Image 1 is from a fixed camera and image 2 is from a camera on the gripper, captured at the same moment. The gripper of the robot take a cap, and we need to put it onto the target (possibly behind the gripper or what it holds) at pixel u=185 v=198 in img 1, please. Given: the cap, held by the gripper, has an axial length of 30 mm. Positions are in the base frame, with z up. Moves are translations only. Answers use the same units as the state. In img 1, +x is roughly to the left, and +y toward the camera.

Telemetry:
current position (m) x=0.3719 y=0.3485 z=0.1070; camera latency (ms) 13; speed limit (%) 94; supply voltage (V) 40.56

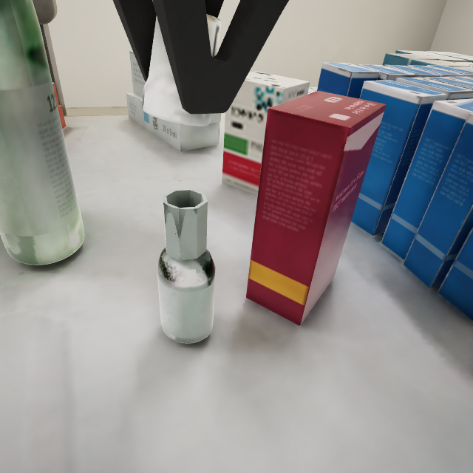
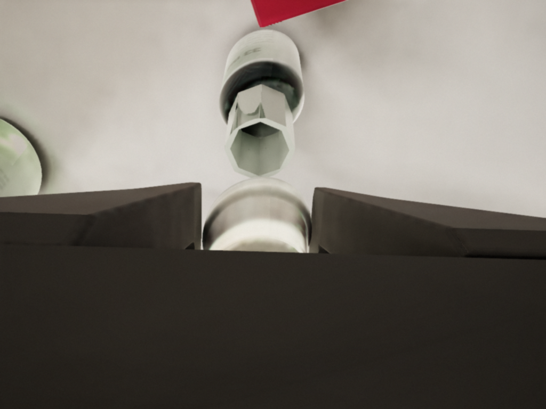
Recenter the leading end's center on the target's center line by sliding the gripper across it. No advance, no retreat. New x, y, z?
x=0.3697 y=0.3470 z=0.1070
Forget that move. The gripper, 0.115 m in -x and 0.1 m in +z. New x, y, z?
x=0.2569 y=0.3485 z=0.2070
